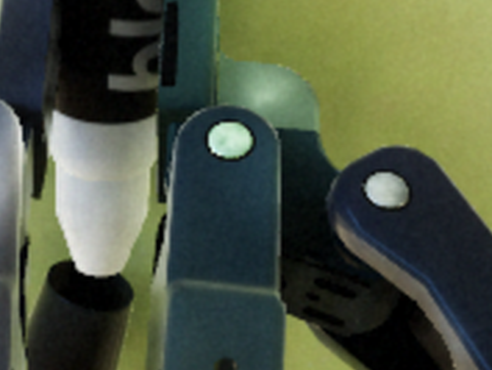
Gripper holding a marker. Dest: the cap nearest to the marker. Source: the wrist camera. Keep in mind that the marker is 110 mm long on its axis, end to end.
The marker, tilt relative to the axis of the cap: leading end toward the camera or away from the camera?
away
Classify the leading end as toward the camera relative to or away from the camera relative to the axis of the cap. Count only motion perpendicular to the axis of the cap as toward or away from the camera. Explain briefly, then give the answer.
Leading end at (99, 262), cap at (90, 286)
Gap along the axis ≈ 6.0 mm
Pushed straight in, it lands at (90, 293)
Its miss has a component of 6.8 px toward the camera
Scale that way ≈ 3.21 px/mm
Offset = 6.8 / 3.21 = 2.1 mm
Answer: toward
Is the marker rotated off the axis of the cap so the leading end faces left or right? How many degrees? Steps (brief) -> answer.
Leading end at (99, 262)
30 mm back along its center line: (106, 89)
If it were straight, that would be at (151, 95)
The difference has a component of 45.1 px left
At about 6.82 px/mm, that's 45.1 / 6.82 = 6.6 mm
Its tail end leans asin(6.6 / 30) = 13° that way, so its leading end points right
Answer: right, 13°
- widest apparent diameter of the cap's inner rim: 89 px
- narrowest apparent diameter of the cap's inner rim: 47 px
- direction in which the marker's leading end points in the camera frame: [-0.06, 0.82, 0.57]
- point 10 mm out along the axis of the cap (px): (106, 235)
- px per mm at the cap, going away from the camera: 3.2
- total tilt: 13°
